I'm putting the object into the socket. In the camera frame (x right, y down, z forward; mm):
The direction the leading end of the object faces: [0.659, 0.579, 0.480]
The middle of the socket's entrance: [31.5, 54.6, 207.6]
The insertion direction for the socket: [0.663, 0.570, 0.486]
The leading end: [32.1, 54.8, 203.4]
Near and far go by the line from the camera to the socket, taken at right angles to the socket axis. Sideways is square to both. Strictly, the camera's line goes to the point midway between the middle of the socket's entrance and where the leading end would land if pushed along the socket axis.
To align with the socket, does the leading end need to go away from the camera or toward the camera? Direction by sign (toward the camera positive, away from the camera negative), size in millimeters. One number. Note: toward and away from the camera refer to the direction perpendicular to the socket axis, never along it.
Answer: -4.0

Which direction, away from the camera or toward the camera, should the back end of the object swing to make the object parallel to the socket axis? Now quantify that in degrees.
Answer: toward, 0.3 degrees

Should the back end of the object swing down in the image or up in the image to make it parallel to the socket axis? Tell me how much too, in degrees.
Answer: down, 0.6 degrees

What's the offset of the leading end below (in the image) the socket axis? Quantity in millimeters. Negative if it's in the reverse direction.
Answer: +0.4
